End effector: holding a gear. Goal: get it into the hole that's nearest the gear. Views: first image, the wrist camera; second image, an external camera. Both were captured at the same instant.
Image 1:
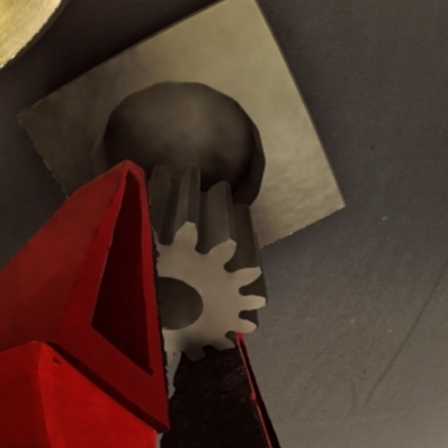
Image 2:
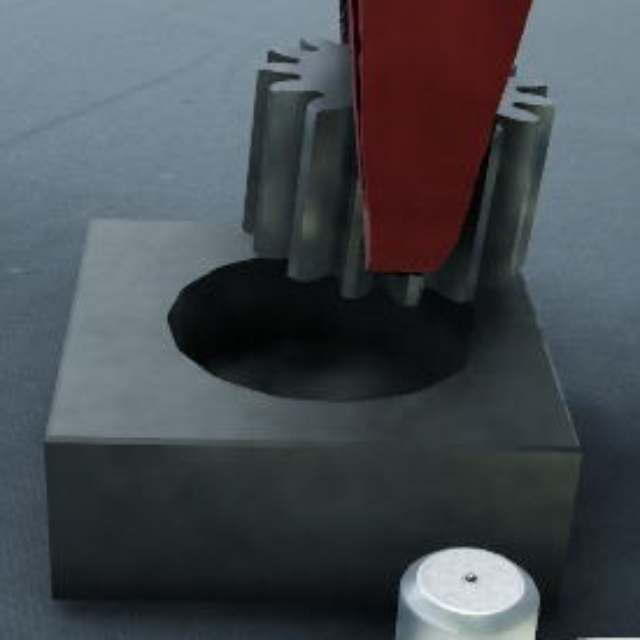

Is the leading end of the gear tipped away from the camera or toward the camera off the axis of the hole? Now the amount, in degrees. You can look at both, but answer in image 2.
toward, 1°
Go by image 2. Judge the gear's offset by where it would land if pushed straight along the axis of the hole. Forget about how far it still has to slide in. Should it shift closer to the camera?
Yes
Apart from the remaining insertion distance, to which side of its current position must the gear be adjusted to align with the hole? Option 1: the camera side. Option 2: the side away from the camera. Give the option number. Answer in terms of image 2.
1
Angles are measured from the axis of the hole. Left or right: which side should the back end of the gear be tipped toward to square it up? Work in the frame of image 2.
Left
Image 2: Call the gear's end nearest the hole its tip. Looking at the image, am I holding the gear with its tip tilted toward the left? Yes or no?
Yes
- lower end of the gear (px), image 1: [174, 237]
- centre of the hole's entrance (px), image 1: [178, 168]
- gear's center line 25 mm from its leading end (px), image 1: [165, 302]
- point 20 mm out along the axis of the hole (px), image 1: [176, 203]
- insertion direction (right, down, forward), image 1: [0.01, -0.30, 0.95]
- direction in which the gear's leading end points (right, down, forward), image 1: [0.06, -0.34, 0.94]
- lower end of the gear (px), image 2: [382, 243]
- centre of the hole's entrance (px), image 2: [324, 320]
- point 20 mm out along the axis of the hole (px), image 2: [331, 192]
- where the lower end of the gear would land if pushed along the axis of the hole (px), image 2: [380, 275]
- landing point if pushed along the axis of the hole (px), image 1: [174, 227]
